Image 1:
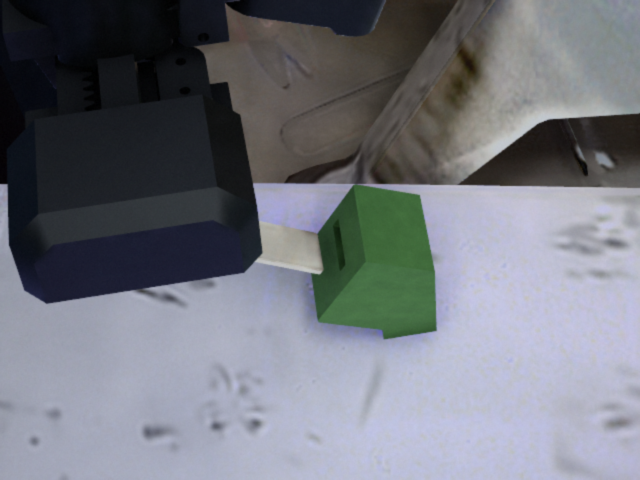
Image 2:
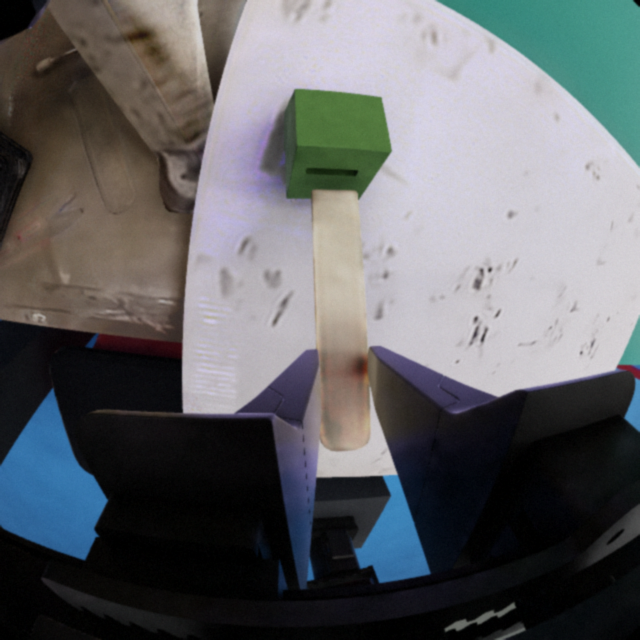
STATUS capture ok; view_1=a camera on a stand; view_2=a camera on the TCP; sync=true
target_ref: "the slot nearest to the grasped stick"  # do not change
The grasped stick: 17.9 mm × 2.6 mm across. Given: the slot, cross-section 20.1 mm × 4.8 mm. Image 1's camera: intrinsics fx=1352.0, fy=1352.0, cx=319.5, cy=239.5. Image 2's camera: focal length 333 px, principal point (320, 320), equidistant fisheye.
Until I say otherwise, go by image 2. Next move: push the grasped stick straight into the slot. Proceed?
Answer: Not yet. Swing the grasped stick's rear end 3° further from the camera, pivoting on its leading end. Roll it 5° clockwise, as seen from its rear end. Move the grasped stick 5.2 mm nearer to the camera. Then push it straight in.
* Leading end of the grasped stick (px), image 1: (319, 253)
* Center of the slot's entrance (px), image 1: (339, 244)
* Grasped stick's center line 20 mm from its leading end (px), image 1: (269, 243)
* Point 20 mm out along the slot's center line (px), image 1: (288, 237)
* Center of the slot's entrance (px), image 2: (331, 171)
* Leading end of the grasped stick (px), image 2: (334, 190)
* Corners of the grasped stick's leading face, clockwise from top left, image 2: (311, 188), (357, 189), (356, 193), (310, 192)
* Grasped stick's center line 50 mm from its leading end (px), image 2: (341, 318)
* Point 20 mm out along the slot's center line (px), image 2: (335, 219)
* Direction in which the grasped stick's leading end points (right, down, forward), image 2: [-0.04, -0.99, 0.14]
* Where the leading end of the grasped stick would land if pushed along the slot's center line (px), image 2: (333, 178)
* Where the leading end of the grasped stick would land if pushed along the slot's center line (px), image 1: (334, 255)
